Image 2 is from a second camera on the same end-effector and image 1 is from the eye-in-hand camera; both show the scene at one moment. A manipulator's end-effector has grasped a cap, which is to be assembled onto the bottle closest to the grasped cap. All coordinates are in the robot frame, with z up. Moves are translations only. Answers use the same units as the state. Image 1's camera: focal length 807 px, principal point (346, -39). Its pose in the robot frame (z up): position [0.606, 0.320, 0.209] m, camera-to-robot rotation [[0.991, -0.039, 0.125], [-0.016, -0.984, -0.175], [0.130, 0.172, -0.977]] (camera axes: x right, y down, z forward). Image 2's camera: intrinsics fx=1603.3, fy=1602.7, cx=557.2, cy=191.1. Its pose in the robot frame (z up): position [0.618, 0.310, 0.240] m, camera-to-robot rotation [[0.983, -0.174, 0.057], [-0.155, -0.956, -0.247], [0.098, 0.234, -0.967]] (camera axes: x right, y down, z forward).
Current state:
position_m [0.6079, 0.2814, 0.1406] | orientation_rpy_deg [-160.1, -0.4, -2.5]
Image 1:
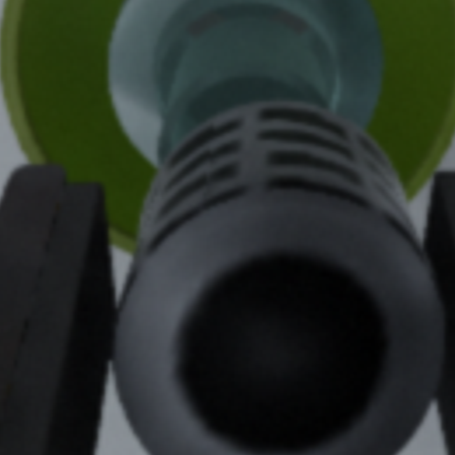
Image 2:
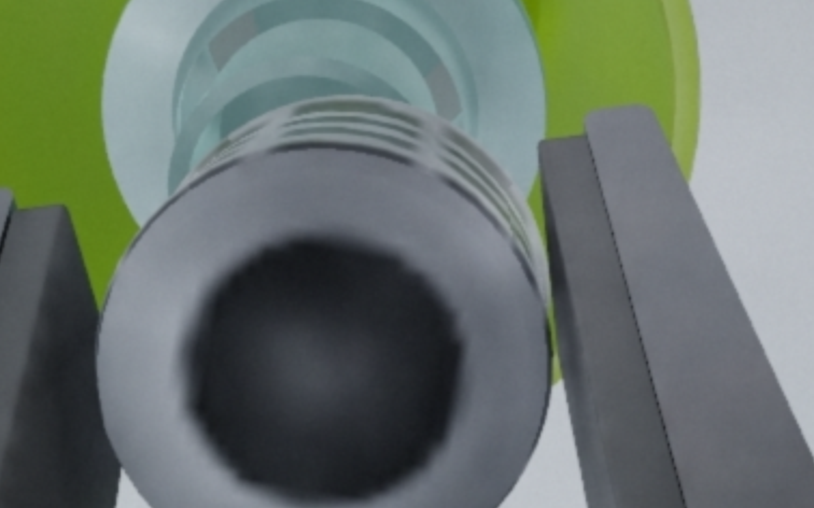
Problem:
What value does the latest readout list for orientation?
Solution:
[-160.1, -0.4, -2.5]
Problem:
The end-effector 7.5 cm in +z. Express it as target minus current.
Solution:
[0.0000, 0.0000, 0.0750]
